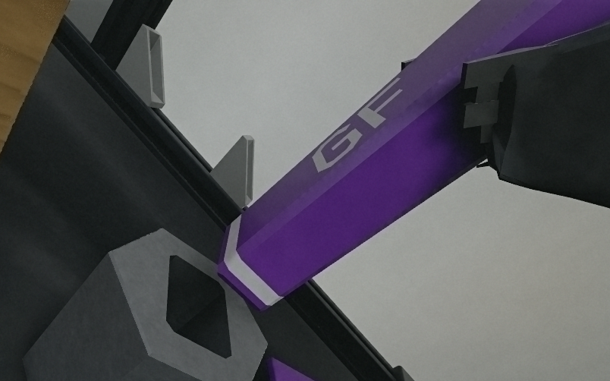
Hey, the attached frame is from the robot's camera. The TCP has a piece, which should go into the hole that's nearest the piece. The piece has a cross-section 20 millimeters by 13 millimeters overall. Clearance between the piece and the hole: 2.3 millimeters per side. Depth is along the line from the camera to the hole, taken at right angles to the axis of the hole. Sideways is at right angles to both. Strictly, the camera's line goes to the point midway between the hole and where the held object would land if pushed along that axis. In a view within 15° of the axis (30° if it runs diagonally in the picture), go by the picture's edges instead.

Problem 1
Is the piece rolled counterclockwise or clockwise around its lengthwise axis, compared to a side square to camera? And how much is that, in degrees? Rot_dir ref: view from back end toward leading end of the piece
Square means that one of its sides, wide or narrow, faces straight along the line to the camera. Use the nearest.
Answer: counterclockwise, 20 deg

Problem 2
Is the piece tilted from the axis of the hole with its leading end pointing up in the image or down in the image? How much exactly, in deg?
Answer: up, 2 deg

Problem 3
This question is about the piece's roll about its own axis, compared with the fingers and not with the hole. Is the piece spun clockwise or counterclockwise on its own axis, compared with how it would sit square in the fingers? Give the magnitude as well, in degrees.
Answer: clockwise, 1 deg

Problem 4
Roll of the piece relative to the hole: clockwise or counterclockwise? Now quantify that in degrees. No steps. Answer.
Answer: clockwise, 13 deg

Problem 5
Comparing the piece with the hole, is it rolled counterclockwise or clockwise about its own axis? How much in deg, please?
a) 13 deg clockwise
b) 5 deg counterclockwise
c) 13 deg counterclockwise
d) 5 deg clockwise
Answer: a

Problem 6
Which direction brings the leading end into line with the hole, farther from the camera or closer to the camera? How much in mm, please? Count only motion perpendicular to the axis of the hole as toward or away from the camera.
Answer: 0 mm

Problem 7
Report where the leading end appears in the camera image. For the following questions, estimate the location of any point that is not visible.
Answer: (239, 270)

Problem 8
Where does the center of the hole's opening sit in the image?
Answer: (199, 303)

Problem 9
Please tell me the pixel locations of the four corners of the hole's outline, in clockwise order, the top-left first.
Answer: (170, 250), (224, 285), (232, 362), (165, 327)

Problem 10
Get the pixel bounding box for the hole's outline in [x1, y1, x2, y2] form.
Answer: [165, 250, 232, 362]

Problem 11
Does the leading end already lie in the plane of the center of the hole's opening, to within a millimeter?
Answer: no

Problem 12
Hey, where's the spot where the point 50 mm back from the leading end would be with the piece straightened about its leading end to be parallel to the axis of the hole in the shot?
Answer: (499, 44)

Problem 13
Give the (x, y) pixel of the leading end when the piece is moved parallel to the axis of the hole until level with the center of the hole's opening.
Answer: (200, 303)
